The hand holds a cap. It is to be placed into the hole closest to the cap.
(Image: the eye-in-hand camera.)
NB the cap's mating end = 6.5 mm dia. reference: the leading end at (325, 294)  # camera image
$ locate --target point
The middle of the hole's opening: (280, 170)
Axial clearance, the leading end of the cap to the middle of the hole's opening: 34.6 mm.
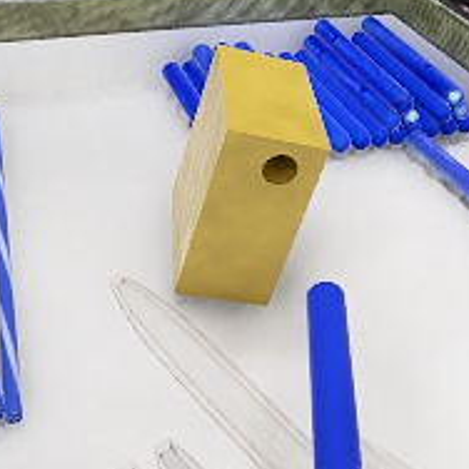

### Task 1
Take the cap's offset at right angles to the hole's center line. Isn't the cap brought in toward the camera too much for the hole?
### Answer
No

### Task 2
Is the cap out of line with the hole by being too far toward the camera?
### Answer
No

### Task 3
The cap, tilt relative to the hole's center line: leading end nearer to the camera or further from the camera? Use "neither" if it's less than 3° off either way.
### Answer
neither
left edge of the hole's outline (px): (262, 174)
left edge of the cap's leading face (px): (306, 297)
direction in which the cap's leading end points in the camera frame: [-0.05, -0.51, 0.86]
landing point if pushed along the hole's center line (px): (296, 175)
